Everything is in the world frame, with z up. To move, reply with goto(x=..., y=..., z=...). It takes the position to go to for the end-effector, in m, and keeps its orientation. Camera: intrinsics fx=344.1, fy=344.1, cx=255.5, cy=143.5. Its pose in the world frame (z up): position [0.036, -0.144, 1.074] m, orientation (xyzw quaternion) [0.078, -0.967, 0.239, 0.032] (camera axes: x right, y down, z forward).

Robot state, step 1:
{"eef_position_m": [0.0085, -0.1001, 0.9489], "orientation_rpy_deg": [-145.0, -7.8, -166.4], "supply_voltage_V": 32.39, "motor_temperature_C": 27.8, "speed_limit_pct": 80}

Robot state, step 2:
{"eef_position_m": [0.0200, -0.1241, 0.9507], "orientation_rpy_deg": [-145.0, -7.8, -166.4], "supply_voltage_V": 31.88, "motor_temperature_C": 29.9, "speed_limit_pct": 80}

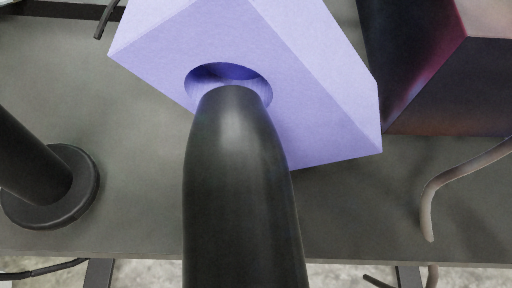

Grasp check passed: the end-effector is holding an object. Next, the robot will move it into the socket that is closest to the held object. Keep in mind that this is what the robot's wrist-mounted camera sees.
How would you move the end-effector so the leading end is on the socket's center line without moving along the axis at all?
goto(x=0.0215, y=-0.1240, z=0.9457)

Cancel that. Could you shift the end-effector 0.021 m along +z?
goto(x=0.0200, y=-0.1241, z=0.9717)

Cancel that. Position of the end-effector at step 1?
[0.0085, -0.1001, 0.9489]
